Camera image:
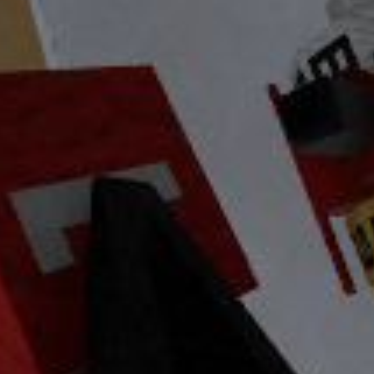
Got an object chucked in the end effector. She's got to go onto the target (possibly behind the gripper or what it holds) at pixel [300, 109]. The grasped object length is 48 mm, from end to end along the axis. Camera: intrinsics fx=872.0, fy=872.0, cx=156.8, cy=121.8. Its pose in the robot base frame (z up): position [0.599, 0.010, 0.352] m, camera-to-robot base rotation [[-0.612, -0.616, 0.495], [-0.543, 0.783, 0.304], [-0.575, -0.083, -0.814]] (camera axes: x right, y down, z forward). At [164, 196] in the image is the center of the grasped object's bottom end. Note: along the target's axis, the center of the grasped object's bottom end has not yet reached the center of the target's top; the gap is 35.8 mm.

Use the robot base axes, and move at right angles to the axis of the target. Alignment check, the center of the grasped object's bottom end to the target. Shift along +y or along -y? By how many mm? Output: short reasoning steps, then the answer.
Move toward the bottom of the picture ≈ -18.3 mm, along [-0.55, 0.83, 0.00]
Move to the far side ≈ -5.4 mm, along [0.83, 0.55, 0.00]
y: -18.3 × 0.83 + -5.4 × 0.55 = -18.2 mm
Answer: 18.2 mm -y
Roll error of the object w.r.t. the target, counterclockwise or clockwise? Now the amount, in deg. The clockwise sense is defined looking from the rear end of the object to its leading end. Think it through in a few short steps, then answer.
Across its leading end, its midline runs from [114, 91] to [217, 308]
Matched to the target, that would run from [126, 84] to [203, 313]
So it's rolled about 8° counterclockwise
Answer: 8° counterclockwise
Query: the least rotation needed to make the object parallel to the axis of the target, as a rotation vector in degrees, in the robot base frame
[8, 5, 0]
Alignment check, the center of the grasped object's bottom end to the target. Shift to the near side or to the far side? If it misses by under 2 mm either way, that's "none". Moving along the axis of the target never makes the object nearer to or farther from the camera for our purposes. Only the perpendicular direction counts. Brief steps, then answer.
Leading end at [164, 196], target at [300, 109]
Gap along the axis ≈ 35.8 mm
Pushed straight on, it lands at [266, 199]
Its miss has a component of 24.5 px to the far side
Scale that way ≈ 4.55 px/mm
Offset = 24.5 / 4.55 = 5.4 mm
Answer: near side
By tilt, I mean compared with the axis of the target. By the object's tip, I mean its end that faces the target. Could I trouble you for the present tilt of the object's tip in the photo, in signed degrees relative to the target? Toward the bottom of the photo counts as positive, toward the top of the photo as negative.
-10°
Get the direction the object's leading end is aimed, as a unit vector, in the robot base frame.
[0.08, -0.15, -0.99]
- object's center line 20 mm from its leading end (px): [84, 217]
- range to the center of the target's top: 17.3 cm
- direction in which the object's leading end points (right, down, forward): [0.60, -0.08, 0.80]
